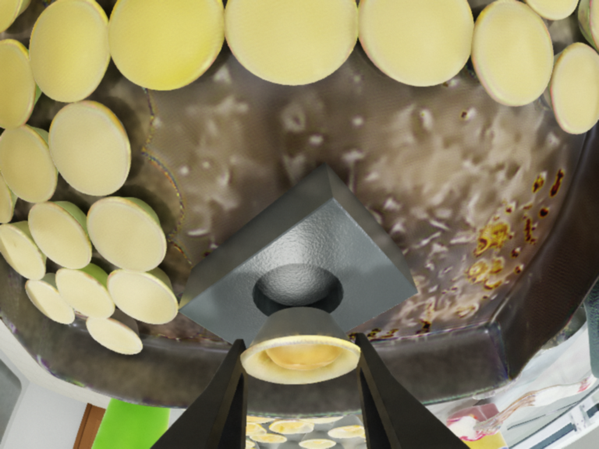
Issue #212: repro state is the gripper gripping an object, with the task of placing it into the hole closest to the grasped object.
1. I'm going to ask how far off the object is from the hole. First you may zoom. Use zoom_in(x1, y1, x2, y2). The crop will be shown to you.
zoom_in(230, 240, 390, 400)
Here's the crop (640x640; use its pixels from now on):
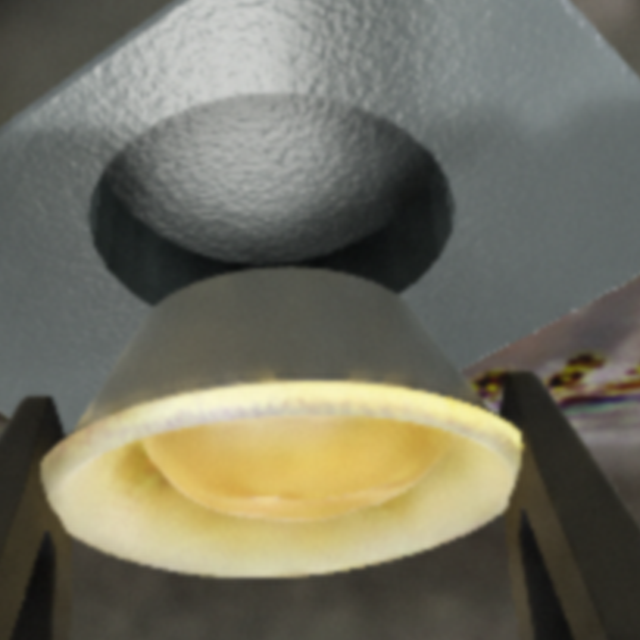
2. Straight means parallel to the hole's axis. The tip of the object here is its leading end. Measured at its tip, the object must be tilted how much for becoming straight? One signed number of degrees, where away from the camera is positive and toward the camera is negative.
+9°
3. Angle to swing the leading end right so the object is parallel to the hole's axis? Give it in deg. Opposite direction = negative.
+1
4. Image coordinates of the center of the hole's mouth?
[272, 228]
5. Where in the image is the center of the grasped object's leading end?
[278, 331]
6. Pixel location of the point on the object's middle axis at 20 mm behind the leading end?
[284, 487]
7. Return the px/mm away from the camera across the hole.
5.2
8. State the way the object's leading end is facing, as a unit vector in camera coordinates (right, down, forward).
[-0.03, -0.69, 0.72]
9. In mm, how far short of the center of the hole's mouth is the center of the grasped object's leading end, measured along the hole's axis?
17 mm
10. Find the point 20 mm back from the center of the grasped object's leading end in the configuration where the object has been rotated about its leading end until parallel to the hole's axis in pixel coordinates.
[281, 475]
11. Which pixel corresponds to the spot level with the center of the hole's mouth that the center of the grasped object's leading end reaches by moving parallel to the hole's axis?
[276, 226]
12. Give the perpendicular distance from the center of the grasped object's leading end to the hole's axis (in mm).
1 mm
